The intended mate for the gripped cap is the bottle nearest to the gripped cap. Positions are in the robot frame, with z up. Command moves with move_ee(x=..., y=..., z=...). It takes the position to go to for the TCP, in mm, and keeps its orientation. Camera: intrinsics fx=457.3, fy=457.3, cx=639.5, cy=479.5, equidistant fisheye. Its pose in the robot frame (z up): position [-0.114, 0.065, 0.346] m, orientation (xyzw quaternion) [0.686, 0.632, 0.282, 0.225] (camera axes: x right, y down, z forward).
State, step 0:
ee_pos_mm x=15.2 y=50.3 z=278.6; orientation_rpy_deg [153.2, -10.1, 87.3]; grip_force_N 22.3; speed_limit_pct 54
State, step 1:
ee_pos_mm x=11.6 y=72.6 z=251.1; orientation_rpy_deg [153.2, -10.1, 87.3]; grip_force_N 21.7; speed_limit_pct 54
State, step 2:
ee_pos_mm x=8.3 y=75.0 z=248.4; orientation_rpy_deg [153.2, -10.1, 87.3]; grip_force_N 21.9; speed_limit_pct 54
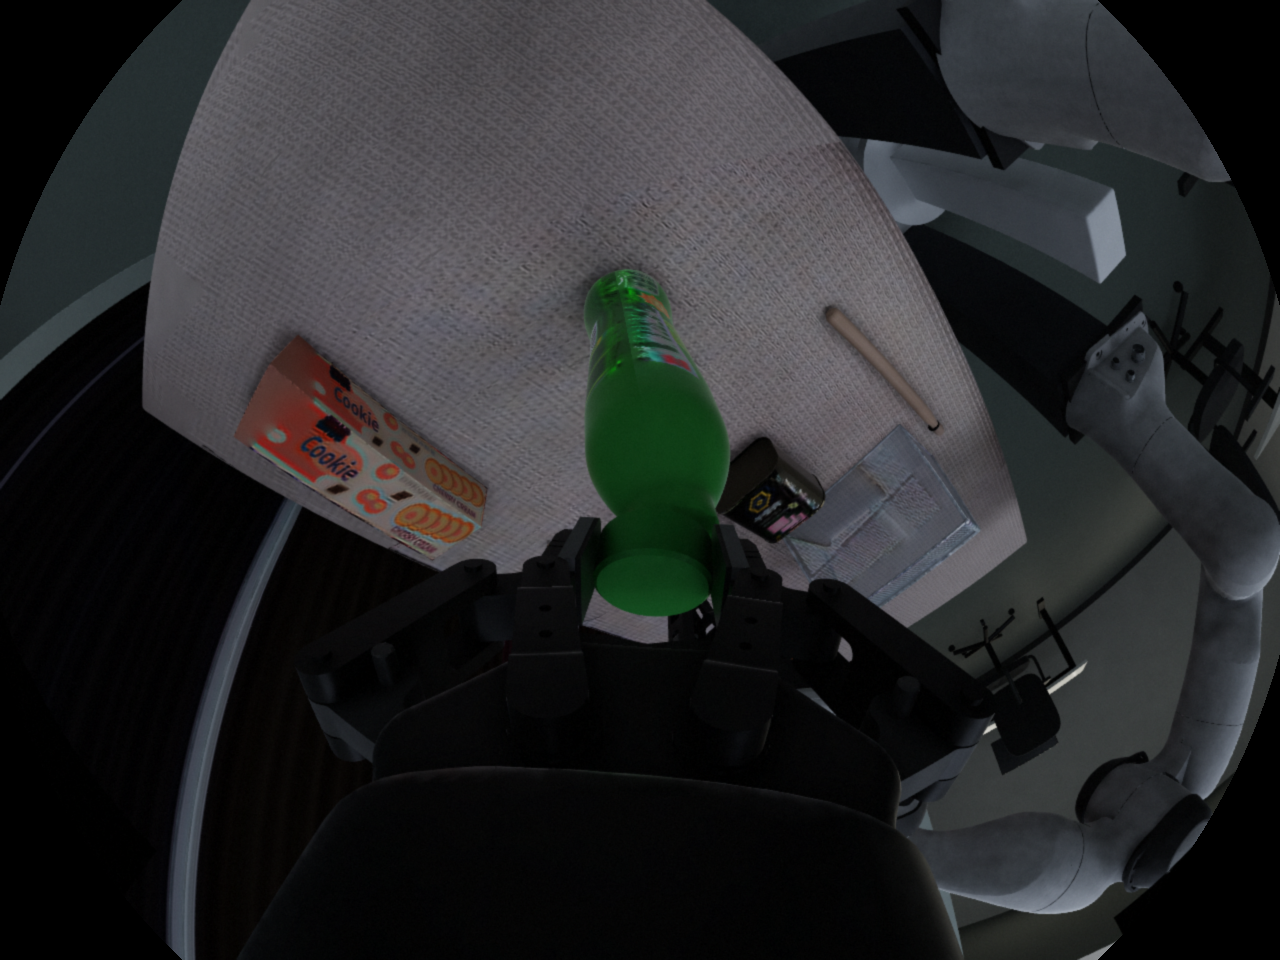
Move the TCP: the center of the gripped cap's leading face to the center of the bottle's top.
move_ee(x=12.5, y=83.6, z=242.8)
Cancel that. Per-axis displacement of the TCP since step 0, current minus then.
x=-6.9 y=24.7 z=-30.2
